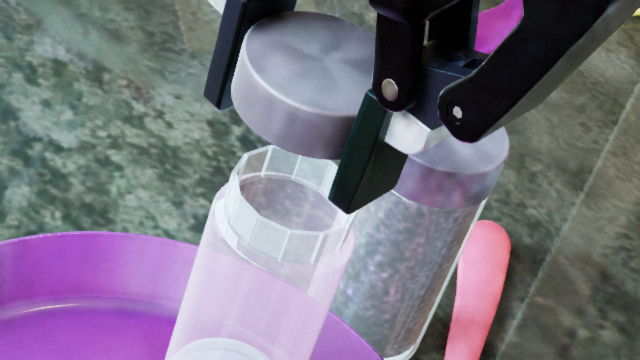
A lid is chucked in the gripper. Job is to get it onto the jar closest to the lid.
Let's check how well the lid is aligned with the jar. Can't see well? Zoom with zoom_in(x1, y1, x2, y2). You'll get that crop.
zoom_in(150, 0, 440, 290)
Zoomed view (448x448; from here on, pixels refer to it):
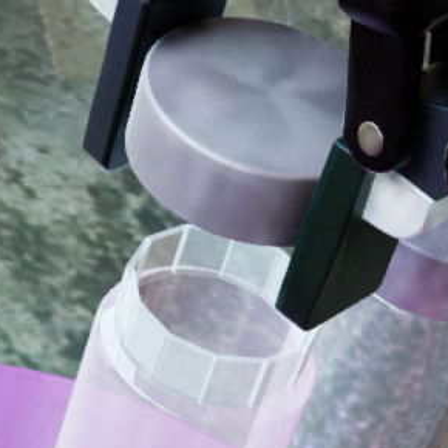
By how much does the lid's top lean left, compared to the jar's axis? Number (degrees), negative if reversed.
1
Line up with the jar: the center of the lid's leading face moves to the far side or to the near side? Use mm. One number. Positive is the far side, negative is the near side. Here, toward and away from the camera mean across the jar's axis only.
6
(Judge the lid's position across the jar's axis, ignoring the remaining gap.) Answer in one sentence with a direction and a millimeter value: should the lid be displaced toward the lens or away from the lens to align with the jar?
It should be displaced 6 mm away from the lens.
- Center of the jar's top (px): (226, 291)
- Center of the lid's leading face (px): (248, 162)
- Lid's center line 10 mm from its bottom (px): (262, 116)
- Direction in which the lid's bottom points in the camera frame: [-0.24, 0.73, 0.64]
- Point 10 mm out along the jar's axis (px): (240, 250)
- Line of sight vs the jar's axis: 50°
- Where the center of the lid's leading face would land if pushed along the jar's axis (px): (199, 303)
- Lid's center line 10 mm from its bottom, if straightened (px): (264, 116)
